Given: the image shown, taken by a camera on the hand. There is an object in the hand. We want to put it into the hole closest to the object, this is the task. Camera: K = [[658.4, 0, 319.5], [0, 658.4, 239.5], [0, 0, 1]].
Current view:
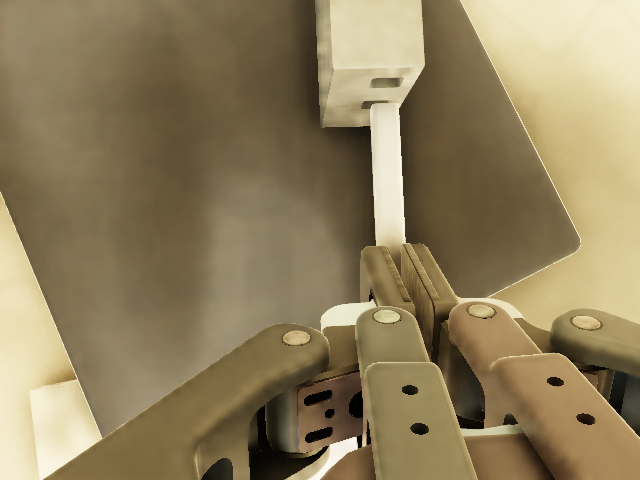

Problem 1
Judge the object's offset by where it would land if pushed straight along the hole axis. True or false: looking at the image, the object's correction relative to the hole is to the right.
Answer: False
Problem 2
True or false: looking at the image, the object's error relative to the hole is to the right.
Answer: True
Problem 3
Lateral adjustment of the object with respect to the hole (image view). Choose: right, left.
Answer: Left
